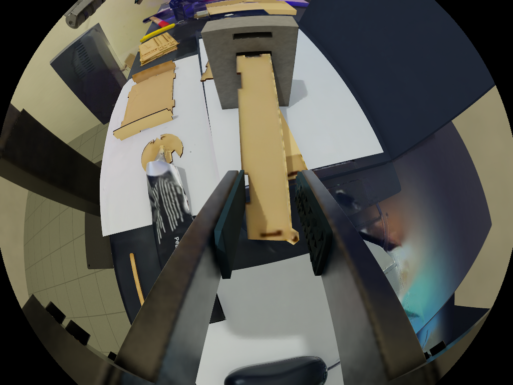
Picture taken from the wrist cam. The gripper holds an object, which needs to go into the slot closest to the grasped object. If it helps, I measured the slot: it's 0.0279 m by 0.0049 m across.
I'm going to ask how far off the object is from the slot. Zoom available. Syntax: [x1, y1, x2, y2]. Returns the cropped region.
[170, 40, 290, 160]
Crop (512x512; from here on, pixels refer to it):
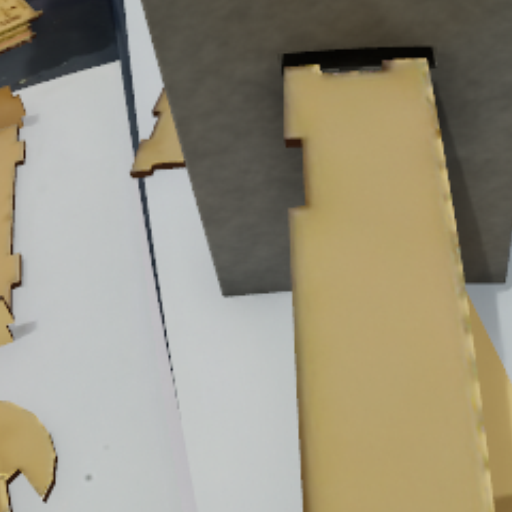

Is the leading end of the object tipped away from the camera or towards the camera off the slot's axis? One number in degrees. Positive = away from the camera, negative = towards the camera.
-13

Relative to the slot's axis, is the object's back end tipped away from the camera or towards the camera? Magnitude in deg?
away, 13 deg

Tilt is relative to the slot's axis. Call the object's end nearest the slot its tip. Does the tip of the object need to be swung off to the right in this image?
Yes.

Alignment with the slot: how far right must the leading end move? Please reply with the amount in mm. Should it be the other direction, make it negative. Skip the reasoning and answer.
0
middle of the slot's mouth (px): (357, 59)
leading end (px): (355, 65)
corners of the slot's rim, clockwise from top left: (277, 54), (436, 46), (436, 68), (280, 76)
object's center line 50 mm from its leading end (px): (375, 287)
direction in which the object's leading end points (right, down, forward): [-0.07, -0.99, 0.09]
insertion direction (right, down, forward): [-0.03, -0.95, 0.30]
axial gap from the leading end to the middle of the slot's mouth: 2 mm
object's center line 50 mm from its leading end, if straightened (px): (361, 239)
